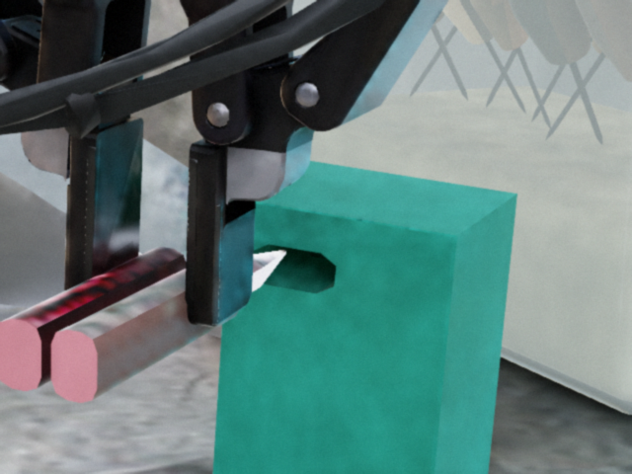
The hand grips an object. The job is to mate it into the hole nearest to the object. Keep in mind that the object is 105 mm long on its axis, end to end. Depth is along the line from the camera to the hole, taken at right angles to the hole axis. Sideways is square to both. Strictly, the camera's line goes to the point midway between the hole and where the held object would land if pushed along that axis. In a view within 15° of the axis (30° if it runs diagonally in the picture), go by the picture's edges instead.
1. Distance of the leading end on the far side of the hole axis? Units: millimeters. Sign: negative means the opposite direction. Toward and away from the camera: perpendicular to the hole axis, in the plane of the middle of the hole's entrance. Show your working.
Leading end at (264, 248), hole at (292, 269)
Gap along the axis ≈ 3.4 mm
Pushed straight in, it lands at (269, 245)
Its miss has a component of 8.1 px away from the camera
Scale that way ≈ 3.72 px/mm
Offset = 8.1 / 3.72 = 2.2 mm
Answer: 2.2

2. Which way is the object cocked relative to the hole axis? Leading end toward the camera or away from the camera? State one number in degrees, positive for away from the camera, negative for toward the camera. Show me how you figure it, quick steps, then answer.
Leading end at (264, 248)
50 mm back along its center line: (171, 296)
If it were straight, that would be at (170, 299)
The difference has a component of 1.8 px toward the camera
At about 4.06 px/mm, that's 1.8 / 4.06 = 0.4 mm
Its tail end leans asin(0.4 / 50) = 0° that way
Answer: 0

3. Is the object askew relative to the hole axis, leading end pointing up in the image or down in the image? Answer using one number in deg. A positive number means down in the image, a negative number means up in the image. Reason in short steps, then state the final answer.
Leading end at (264, 248)
50 mm back along its center line: (171, 296)
If it were straight, that would be at (170, 299)
The difference has a component of 2.0 px up in the image
At about 4.69 px/mm, that's 2.0 / 4.69 = 0.4 mm
Its tail end leans asin(0.4 / 50) = 0° that way
Answer: 0
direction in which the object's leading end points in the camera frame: [0.37, -0.20, 0.91]
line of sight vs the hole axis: 27°
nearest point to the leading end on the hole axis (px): (286, 272)
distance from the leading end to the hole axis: 7.9 mm
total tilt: 1°
